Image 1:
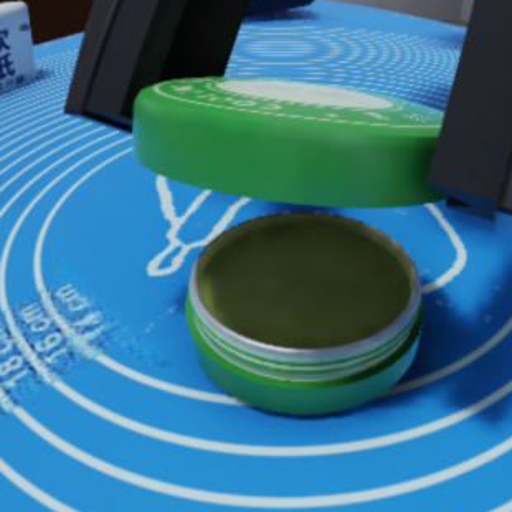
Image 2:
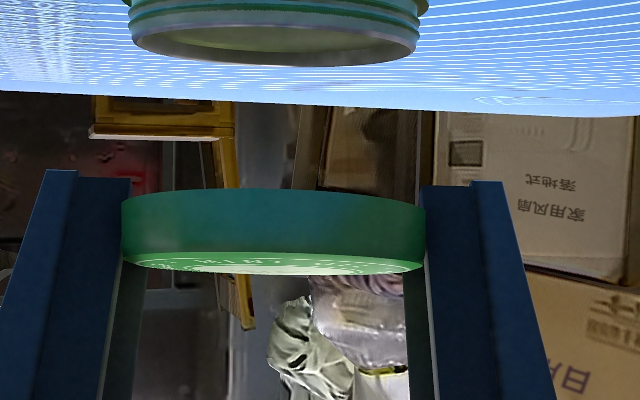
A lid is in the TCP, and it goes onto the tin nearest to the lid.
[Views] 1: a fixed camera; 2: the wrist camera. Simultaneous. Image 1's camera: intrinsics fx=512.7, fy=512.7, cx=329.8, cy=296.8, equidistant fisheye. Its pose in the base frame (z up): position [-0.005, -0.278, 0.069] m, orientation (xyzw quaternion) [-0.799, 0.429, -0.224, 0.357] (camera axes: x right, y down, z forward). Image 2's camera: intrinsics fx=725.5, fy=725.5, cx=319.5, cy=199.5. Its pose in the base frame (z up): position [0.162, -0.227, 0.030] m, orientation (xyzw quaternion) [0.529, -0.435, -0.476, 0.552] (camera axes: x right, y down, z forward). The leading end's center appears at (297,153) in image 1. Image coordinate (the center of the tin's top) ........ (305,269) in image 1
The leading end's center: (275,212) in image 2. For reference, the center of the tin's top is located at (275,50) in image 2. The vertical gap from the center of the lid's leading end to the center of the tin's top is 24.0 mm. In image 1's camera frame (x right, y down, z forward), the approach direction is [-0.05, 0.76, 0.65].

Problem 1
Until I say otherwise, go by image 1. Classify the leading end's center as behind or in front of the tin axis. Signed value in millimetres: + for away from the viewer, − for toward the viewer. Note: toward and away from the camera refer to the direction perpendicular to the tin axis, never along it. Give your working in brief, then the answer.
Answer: Image 1: leading end at (297,153), tin at (305,269)
Image 2: leading end at (275,212), tin at (275,50)
Let g be the gap along the axis, d the offset away from image 1's camera, and s the offset to the right in image 1
s ≈ -1.7 mm
In image 1 it looks 16.5 mm out along the axis: 0.8 g + 0.6 d + 0.01 s = 16.5
In image 2 it looks 24.4 mm out along the axis: 0.99 g - 0.12 d - 0.07 s = 24.4
Solving: g = 24.0 mm, d = -4.5 mm
Answer: -4.5
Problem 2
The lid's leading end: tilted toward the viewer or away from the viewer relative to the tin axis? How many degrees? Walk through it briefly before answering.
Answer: Leading end at (297,153)
10 mm back along its center line: (306,84)
If it were straight, that would be at (299,87)
The difference has a component of 4.0 px away from the viewer
At about 2.06 px/mm, that's 4.0 / 2.06 = 1.9 mm
Its tail end leans asin(1.9 / 10) = 11° that way, so its leading end points toward the viewer
Answer: toward, 11°
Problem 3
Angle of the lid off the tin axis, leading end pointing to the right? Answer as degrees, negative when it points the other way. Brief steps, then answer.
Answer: Leading end at (297,153)
10 mm back along its center line: (306,84)
If it were straight, that would be at (299,87)
The difference has a component of 6.6 px to the right
At about 7.37 px/mm, that's 6.6 / 7.37 = 0.9 mm
Its tail end leans asin(0.9 / 10) = 5° that way, so its leading end points to the left
Answer: -5
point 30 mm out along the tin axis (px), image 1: (311,104)
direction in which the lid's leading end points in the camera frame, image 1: [-0.13, 0.87, 0.48]
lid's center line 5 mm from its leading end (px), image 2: (274,244)
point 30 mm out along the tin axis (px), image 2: (271,254)
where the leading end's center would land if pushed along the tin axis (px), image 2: (278,55)
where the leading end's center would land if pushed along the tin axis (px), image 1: (295,284)
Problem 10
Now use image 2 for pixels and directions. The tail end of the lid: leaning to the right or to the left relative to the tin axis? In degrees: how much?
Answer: left, 1°
